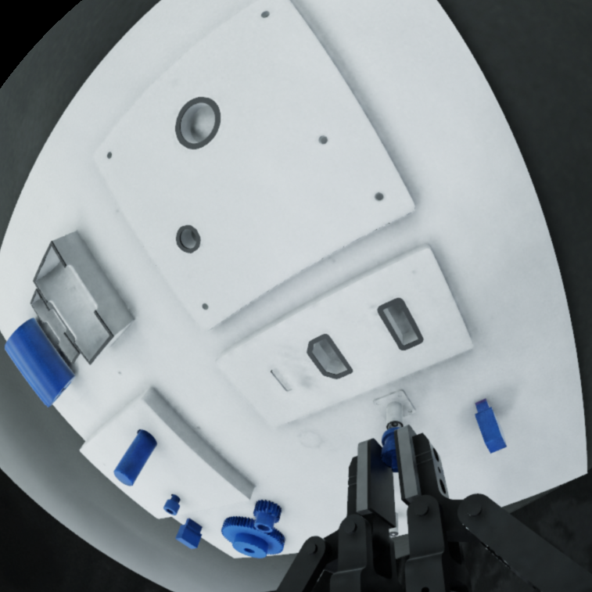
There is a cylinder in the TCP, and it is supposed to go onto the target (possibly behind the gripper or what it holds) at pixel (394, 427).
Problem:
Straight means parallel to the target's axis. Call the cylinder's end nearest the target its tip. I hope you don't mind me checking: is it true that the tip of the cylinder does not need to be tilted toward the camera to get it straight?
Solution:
No
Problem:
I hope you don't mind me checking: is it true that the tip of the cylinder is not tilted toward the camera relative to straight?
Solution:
Yes
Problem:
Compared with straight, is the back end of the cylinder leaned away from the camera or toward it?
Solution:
Toward the camera
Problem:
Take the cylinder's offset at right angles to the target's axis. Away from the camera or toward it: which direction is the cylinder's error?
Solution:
Away from the camera.
